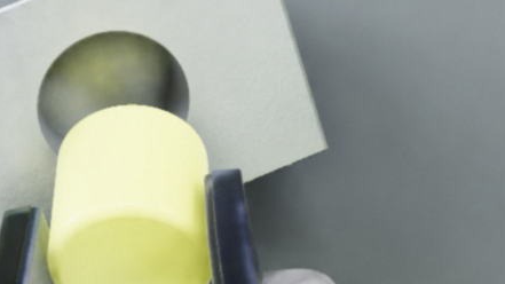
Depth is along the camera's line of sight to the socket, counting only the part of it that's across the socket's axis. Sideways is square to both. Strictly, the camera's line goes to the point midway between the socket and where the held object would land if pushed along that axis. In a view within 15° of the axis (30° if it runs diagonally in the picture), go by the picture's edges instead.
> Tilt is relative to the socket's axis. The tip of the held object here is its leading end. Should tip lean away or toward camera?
away
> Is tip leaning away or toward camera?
toward
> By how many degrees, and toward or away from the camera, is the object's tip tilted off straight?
11 degrees, toward the camera.
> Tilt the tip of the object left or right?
Left
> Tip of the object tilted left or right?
Right
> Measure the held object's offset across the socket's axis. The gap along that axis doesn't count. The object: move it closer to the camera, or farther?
Closer
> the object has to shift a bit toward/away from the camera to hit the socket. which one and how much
toward, 10.5 mm
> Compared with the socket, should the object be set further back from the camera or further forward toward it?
Further forward
